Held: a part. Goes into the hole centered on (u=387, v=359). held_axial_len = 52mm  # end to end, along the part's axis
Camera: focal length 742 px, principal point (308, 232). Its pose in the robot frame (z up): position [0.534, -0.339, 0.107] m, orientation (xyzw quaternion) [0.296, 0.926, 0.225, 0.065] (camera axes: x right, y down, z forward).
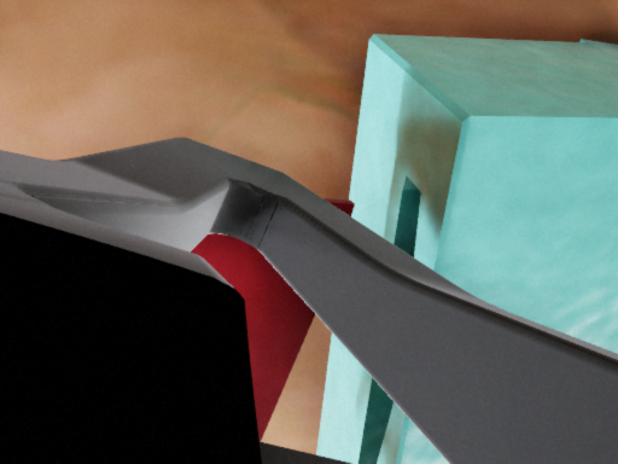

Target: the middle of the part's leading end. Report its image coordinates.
(303, 343)
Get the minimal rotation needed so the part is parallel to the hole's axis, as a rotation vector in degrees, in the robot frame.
[0, 5, 15]
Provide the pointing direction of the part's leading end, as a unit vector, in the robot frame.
[-0.53, 0.81, -0.26]
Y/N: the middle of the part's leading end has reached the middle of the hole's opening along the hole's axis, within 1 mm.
no
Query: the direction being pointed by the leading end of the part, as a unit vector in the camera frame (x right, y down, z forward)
[0.89, 0.19, 0.41]
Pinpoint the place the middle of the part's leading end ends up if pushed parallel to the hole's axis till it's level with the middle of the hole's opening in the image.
(370, 339)
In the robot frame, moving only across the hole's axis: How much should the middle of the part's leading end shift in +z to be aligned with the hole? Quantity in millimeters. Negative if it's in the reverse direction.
7
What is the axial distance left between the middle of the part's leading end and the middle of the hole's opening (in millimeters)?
9
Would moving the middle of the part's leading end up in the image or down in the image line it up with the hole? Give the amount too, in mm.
3 mm down
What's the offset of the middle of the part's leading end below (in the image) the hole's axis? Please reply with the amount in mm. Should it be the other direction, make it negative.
-3
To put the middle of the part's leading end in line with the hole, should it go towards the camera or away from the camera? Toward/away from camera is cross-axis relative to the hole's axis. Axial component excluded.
towards
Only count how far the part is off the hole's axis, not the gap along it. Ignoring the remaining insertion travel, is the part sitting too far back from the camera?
Yes.
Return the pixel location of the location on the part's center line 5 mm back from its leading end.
(268, 338)
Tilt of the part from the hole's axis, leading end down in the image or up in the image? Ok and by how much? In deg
10 degrees down
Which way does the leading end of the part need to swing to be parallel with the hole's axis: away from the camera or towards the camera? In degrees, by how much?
13 degrees towards
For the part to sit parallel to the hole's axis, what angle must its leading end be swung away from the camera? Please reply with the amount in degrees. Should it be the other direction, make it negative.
-13
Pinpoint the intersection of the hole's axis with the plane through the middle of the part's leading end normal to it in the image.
(316, 363)
